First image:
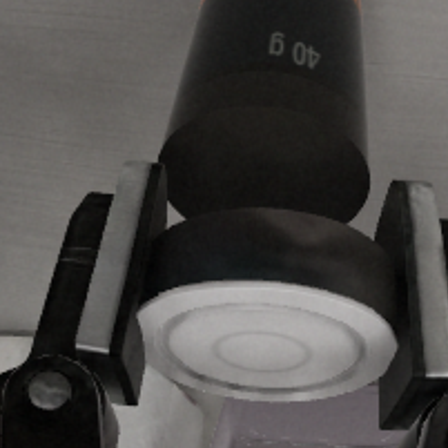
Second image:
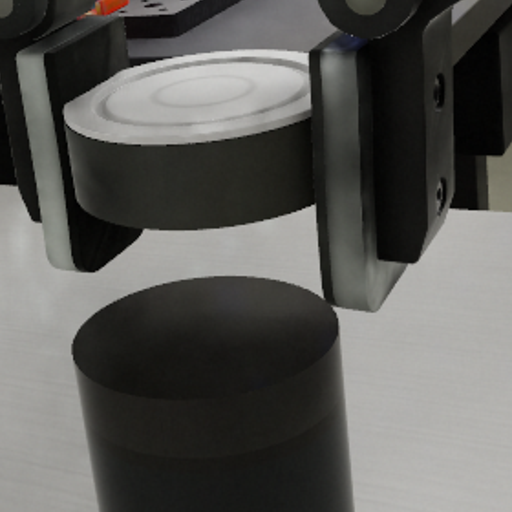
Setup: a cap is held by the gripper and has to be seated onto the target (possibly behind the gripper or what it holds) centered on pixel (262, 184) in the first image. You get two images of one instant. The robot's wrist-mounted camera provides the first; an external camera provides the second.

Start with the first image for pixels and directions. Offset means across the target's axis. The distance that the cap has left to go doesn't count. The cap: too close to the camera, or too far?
Too close
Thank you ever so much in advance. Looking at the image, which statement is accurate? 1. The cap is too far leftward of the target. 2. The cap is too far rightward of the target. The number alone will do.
2
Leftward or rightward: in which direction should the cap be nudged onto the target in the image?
Leftward
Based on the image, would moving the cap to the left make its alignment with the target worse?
No
